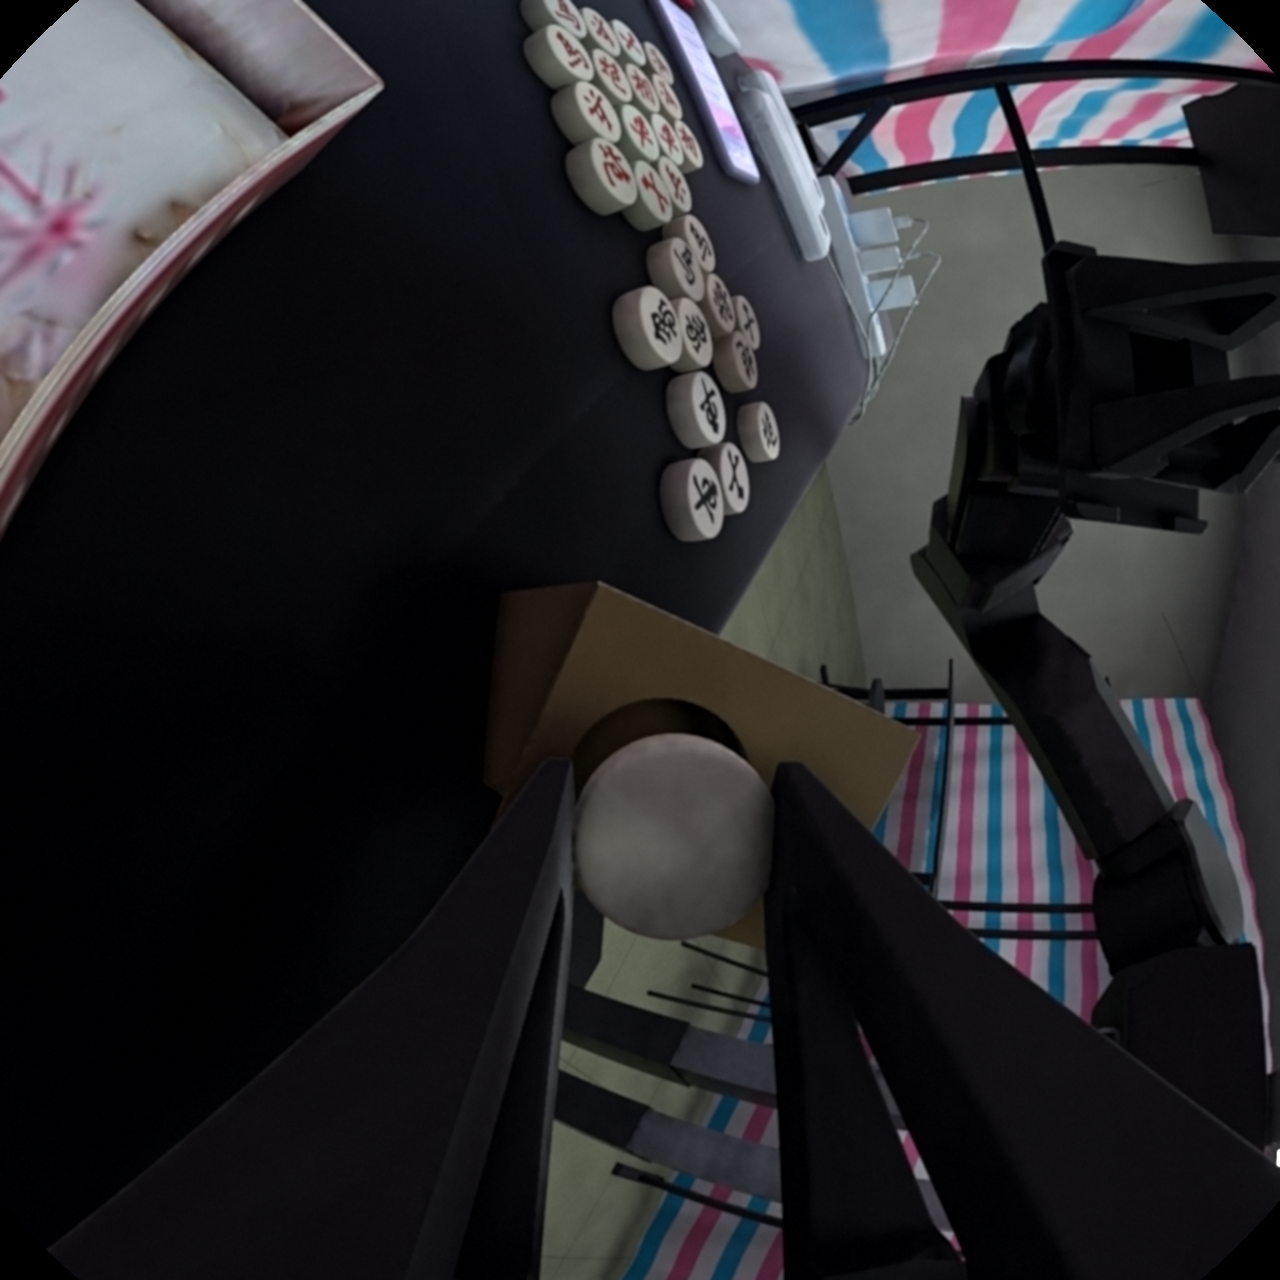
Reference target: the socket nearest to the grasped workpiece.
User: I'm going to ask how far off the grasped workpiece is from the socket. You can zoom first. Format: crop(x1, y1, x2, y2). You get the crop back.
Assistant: crop(510, 580, 880, 950)
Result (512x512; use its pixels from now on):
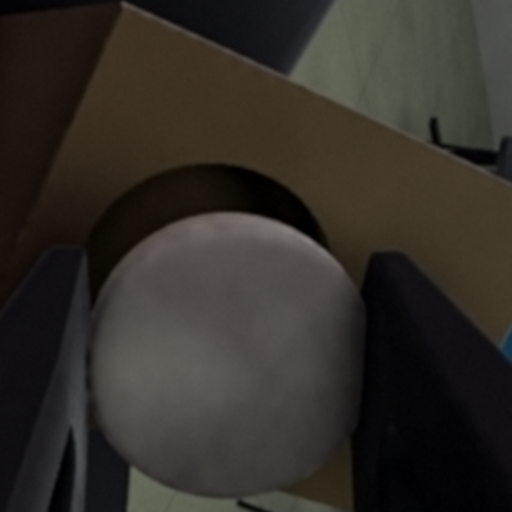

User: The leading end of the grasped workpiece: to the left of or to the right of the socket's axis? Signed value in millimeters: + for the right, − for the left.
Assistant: +0.3

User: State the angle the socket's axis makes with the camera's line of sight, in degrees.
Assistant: 21.4°

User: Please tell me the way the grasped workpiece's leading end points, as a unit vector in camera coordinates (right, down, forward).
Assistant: [-0.01, 0.07, 1.00]

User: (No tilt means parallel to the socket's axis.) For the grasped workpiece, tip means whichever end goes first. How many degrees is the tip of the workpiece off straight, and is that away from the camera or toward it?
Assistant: 10.3°, away from the camera

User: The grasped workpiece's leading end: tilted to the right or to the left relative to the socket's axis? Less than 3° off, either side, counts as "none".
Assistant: none

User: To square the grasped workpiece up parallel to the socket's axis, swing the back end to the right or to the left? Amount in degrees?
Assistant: Right, 0.4°

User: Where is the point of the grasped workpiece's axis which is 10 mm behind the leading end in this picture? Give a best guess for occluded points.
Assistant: (231, 368)

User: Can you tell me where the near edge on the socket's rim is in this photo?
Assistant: (172, 168)

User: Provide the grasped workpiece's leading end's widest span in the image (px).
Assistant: 261 px

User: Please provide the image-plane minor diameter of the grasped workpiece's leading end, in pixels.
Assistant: 246 px

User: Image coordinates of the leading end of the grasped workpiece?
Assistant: (224, 340)

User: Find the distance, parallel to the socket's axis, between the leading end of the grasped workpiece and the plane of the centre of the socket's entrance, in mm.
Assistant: 4.5 mm

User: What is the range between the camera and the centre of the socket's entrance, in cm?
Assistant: 8.5 cm

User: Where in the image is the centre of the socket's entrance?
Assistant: (206, 290)

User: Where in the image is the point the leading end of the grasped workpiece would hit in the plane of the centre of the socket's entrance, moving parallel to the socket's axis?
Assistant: (219, 323)

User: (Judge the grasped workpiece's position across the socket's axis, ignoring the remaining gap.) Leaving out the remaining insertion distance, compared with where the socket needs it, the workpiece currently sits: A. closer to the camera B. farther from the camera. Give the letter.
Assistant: B

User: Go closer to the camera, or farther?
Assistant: Closer.
